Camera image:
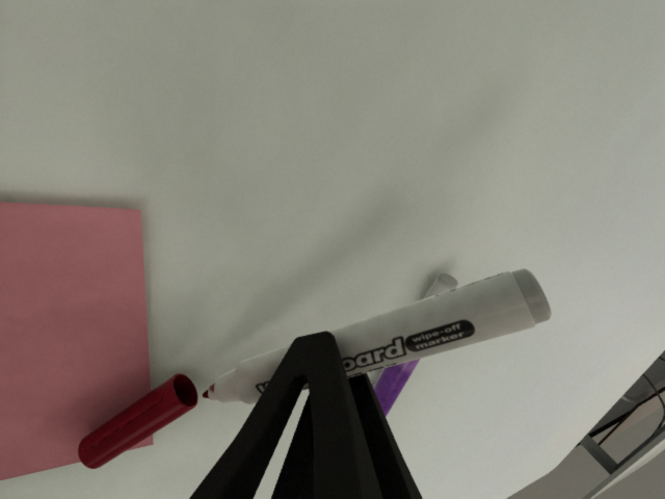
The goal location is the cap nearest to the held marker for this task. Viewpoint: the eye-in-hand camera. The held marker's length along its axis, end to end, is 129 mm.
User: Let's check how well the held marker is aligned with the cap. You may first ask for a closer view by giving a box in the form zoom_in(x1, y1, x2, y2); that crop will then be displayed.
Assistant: zoom_in(160, 330, 280, 450)
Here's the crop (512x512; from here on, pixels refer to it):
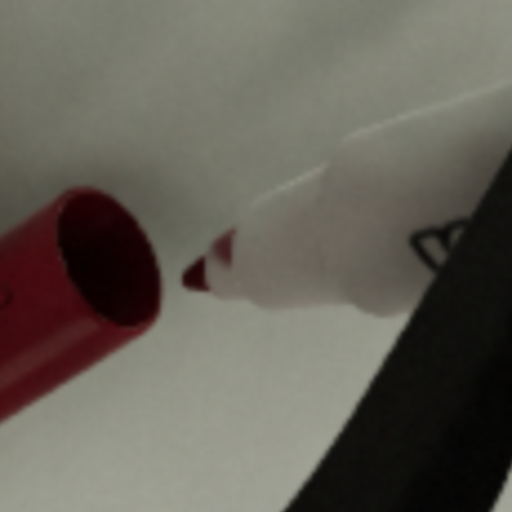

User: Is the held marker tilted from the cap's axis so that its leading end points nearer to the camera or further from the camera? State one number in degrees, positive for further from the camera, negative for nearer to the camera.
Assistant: 22

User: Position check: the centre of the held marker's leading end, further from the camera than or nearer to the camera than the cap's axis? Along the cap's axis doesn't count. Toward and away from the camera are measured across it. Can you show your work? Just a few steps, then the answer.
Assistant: Leading end at (182, 281), cap at (110, 257)
Gap along the axis ≈ 3.9 mm
Pushed straight in, it lands at (147, 303)
Its miss has a component of 10.5 px further from the camera
Scale that way ≈ 5.93 px/mm
Offset = 10.5 / 5.93 = 1.8 mm
=> further
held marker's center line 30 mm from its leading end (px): (423, 208)
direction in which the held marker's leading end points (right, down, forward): [-0.86, 0.38, 0.36]
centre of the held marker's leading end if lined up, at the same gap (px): (145, 235)
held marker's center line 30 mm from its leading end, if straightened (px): (445, 109)
